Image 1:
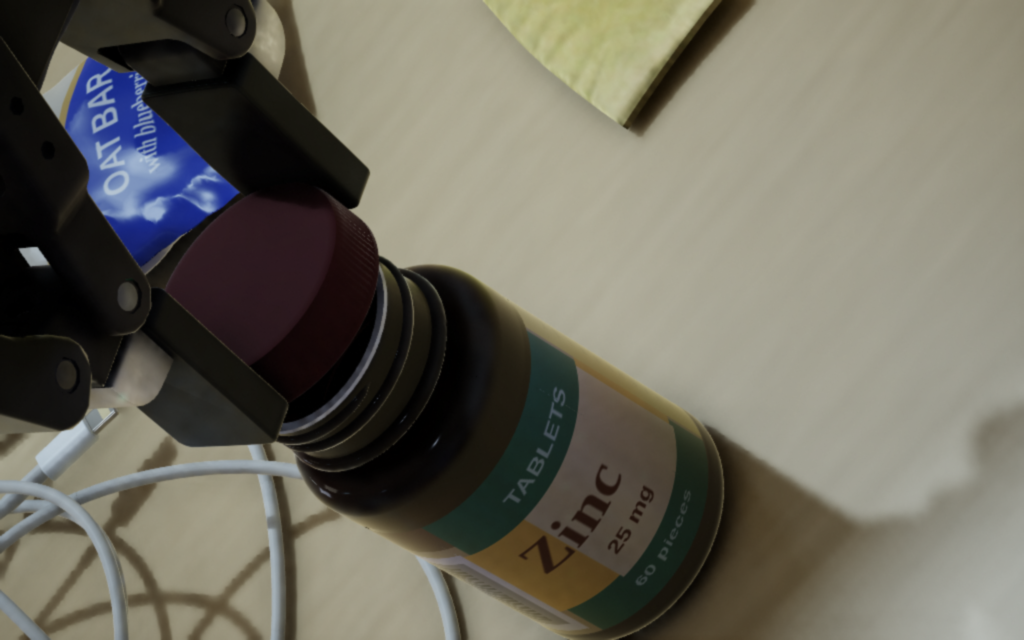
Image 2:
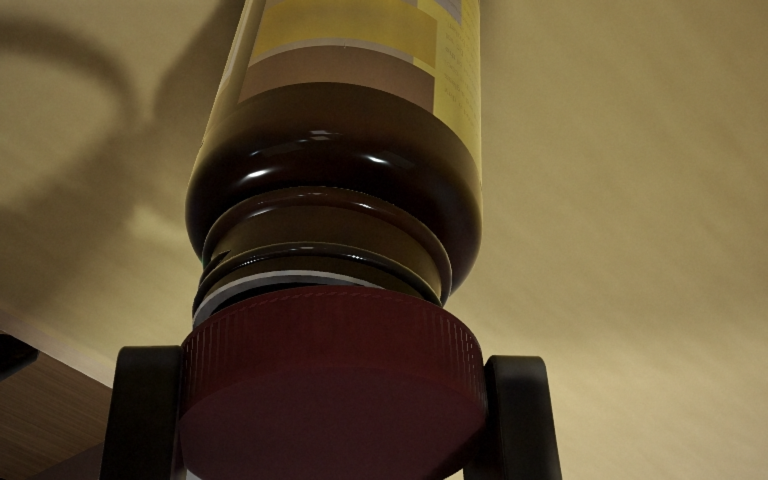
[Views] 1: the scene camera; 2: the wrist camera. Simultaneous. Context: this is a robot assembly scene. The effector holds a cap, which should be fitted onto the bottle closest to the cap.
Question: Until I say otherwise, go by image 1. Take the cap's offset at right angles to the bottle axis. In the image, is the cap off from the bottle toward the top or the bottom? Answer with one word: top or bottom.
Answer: top
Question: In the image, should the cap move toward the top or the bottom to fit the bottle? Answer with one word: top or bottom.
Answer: bottom
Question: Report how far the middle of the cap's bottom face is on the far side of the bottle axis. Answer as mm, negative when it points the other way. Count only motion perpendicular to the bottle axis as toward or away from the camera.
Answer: 2.9
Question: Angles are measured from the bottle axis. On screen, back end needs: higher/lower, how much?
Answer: Lower, 7°
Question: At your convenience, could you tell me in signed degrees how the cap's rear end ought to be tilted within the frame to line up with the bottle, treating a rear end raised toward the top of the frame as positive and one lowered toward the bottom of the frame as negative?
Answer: -7°
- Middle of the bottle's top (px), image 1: (307, 336)
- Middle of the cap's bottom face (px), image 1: (284, 314)
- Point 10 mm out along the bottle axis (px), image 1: (266, 312)
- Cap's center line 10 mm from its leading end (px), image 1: (246, 283)
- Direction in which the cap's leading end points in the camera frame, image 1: [0.60, 0.52, 0.60]
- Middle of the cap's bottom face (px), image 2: (330, 372)
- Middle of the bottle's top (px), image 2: (316, 352)
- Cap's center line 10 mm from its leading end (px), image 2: (331, 441)
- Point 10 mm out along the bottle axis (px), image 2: (307, 415)
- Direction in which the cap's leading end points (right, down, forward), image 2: [-0.06, -0.78, 0.62]
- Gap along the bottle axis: 4.3 mm
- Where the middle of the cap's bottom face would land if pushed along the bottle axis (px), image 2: (333, 346)
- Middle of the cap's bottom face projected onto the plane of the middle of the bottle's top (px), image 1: (302, 325)
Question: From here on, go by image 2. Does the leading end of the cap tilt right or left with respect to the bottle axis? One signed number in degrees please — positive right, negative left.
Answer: -7
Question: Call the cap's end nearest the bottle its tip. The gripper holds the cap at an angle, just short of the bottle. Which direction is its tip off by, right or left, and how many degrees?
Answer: Left, 7 degrees
